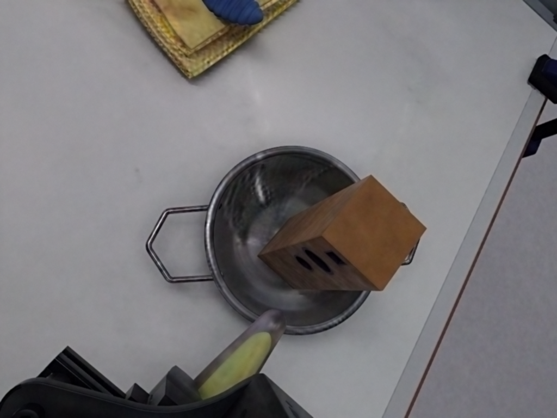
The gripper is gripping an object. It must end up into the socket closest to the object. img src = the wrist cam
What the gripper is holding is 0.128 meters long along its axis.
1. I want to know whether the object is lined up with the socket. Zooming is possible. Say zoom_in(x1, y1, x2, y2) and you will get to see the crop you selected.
zoom_in(170, 208, 380, 418)
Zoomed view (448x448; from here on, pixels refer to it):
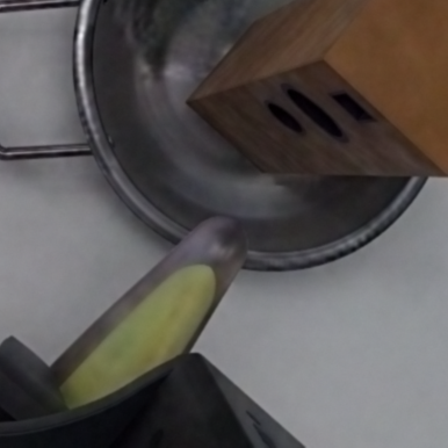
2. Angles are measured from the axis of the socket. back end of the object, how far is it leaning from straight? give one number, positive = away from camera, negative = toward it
+4°
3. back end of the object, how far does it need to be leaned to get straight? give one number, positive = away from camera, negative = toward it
-4°
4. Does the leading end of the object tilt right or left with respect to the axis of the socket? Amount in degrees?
Right, 3°
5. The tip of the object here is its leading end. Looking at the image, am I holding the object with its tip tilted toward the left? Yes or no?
No
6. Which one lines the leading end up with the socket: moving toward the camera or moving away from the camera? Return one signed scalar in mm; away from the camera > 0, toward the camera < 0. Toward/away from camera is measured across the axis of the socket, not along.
-3.0
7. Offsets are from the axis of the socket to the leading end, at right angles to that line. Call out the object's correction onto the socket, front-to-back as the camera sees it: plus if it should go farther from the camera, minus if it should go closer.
-3.0 mm
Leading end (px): (239, 222)
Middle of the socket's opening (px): (315, 113)
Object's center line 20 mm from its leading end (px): (164, 309)
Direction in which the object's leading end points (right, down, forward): [0.67, -0.70, 0.24]
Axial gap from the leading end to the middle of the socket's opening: 24.2 mm
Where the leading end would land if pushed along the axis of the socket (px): (319, 122)
